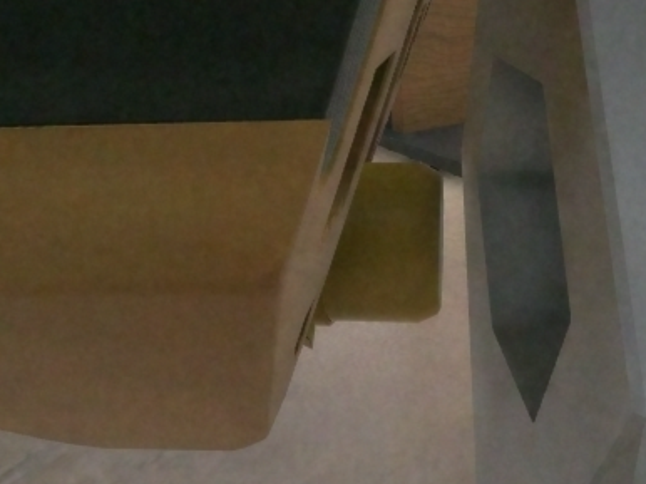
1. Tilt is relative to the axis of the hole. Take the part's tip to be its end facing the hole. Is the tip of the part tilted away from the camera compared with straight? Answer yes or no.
no
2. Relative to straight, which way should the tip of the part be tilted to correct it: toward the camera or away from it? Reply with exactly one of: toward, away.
away
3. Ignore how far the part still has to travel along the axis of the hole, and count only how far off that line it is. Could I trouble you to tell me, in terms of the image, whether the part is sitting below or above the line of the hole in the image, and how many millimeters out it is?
Below, 0.7 mm
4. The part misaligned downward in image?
Yes
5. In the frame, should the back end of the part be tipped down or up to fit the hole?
down
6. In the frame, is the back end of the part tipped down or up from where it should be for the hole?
up
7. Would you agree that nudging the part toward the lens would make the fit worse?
No
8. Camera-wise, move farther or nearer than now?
Nearer
